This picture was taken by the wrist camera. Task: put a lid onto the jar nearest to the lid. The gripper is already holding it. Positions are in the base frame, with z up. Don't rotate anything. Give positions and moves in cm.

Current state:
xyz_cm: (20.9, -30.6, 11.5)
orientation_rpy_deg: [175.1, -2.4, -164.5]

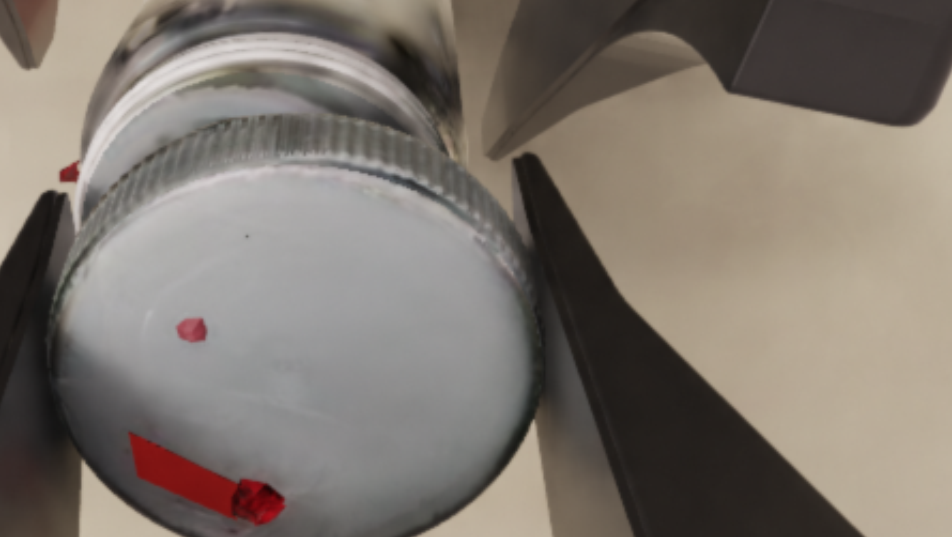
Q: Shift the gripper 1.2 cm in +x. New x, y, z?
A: (22.1, -30.6, 11.5)
